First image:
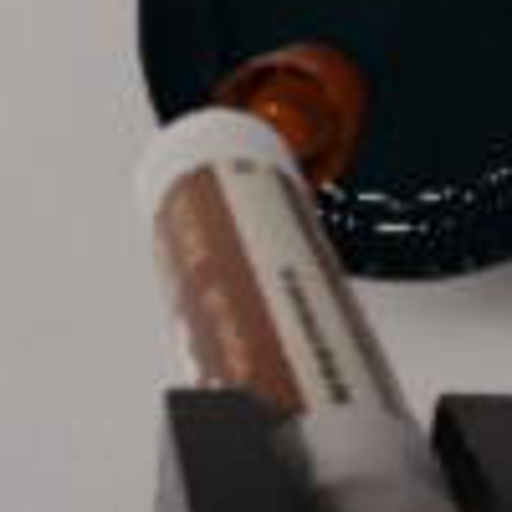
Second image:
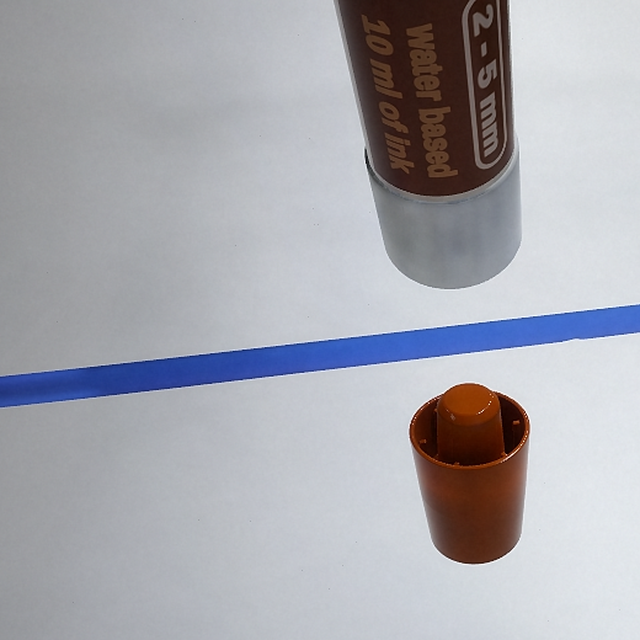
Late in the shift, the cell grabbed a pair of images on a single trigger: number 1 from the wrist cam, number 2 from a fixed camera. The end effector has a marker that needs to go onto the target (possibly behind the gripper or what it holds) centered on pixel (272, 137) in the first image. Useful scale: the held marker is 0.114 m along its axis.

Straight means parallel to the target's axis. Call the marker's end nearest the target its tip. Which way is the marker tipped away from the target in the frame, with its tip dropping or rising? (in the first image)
rising
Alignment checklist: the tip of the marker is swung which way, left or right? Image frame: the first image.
left
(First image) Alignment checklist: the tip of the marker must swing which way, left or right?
right
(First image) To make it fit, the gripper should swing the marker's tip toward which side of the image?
Right
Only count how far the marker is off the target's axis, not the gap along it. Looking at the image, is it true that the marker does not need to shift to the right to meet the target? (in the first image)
No
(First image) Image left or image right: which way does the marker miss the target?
Image left
